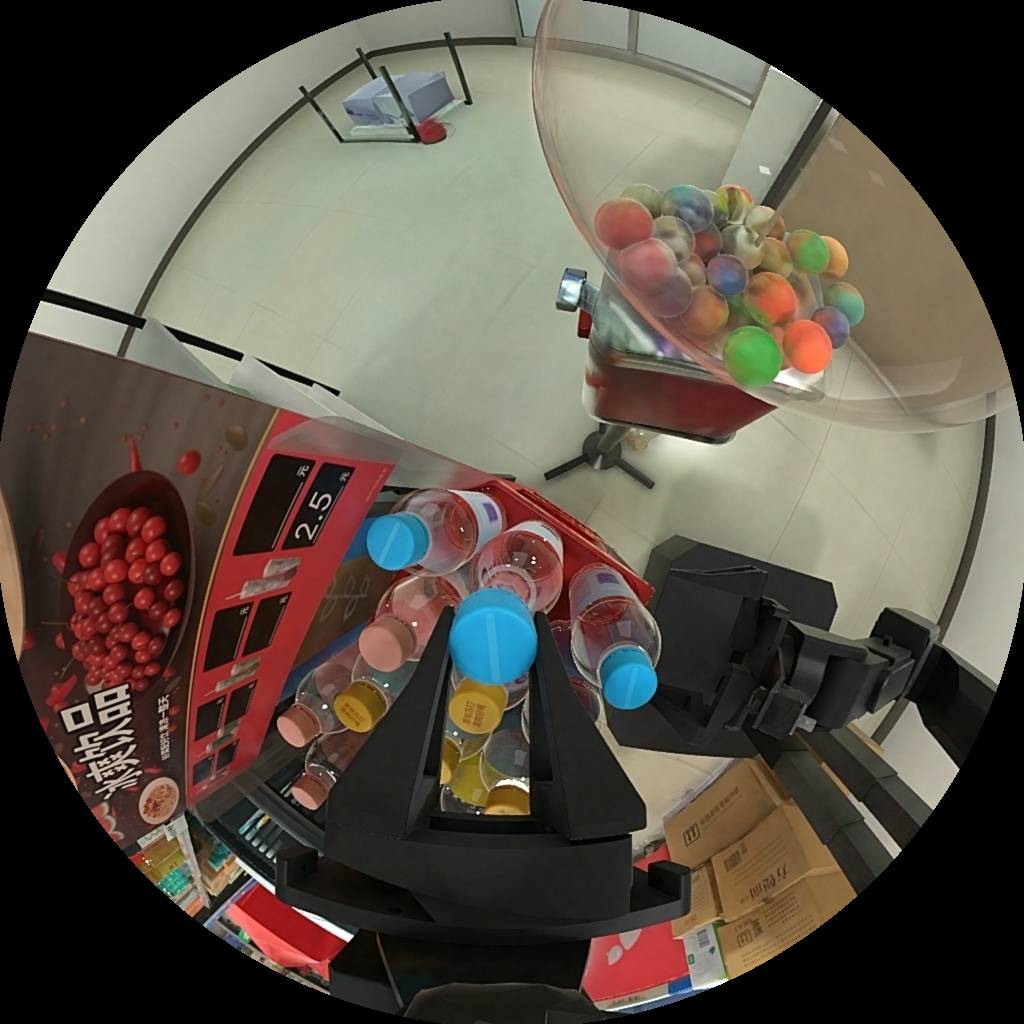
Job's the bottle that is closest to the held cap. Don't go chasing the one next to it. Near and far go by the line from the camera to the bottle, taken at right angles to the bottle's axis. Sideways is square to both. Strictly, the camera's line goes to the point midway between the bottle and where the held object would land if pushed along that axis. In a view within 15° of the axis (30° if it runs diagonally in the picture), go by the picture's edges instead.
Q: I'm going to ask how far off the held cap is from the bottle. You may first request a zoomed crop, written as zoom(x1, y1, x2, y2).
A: zoom(430, 560, 570, 700)
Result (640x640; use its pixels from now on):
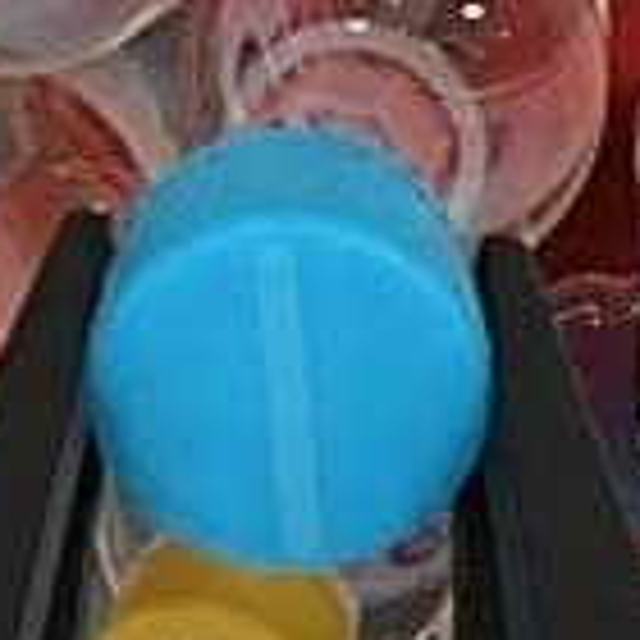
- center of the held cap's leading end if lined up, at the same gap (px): [238, 341]
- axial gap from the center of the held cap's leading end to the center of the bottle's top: 42.2 mm
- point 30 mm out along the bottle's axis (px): [268, 292]
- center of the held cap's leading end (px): [289, 301]
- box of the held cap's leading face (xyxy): [108, 128, 470, 461]

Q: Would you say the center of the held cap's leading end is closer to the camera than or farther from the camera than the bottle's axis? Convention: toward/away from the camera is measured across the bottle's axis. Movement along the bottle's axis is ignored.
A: closer

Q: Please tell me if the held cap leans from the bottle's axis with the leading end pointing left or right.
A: left
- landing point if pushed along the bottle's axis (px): [365, 165]
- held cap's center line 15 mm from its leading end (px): [288, 375]
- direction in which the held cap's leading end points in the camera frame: [-0.05, -0.05, 1.00]
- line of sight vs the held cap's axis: 21°
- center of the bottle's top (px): [325, 198]
